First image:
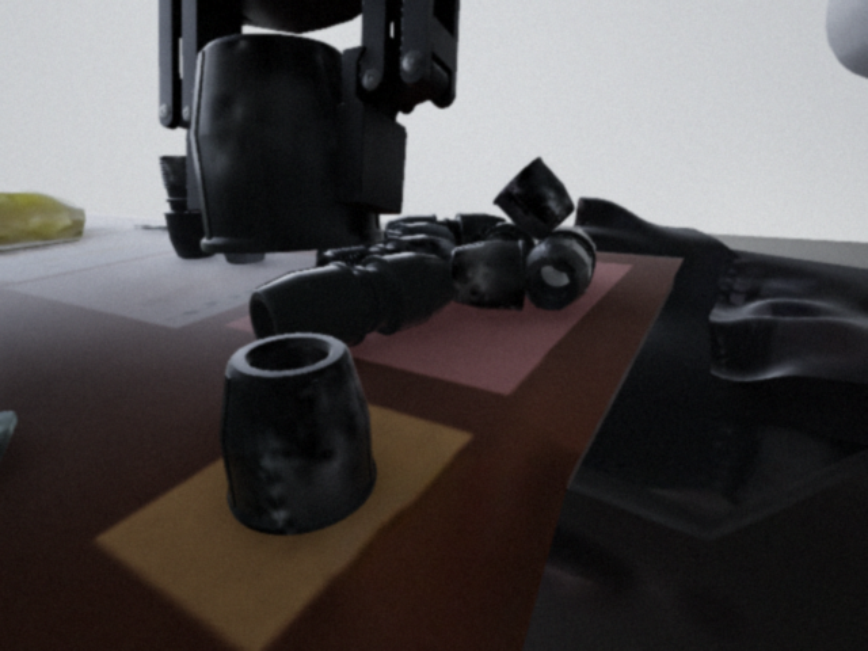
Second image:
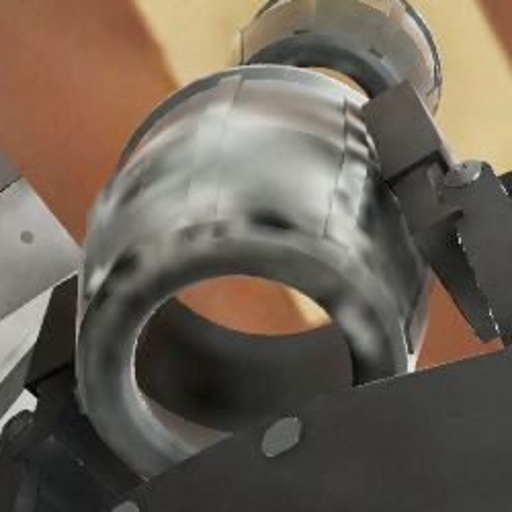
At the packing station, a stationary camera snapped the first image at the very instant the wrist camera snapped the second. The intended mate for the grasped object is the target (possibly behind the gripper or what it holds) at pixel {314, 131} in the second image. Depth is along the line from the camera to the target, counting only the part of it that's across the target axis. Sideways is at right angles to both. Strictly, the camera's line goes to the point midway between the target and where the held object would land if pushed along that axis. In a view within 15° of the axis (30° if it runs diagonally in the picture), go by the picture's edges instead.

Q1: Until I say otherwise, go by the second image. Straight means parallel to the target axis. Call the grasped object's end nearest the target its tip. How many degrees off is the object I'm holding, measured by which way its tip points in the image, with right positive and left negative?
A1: -6°
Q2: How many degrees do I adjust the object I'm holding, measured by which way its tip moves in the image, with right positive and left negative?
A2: 6°
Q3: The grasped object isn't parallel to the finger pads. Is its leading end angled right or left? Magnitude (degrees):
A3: 0°
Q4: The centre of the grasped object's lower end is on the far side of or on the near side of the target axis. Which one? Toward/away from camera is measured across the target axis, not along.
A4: Far side
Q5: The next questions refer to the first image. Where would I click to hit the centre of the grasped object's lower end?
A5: (297, 244)
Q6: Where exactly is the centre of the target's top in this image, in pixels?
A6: (289, 352)
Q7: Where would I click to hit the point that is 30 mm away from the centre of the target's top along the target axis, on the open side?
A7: (276, 251)
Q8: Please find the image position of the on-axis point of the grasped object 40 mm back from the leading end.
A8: (278, 82)
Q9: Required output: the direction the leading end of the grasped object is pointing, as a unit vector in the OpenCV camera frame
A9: [0.04, 0.97, 0.25]
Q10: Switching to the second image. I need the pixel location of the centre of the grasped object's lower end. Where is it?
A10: (269, 217)
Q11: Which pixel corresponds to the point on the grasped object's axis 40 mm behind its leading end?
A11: (246, 352)
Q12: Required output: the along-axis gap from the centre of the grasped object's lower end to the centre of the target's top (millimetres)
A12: 32 mm
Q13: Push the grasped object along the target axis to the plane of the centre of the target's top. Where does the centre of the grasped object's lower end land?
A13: (299, 157)
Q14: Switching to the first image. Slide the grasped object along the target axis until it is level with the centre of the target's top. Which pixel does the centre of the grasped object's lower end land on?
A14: (308, 352)
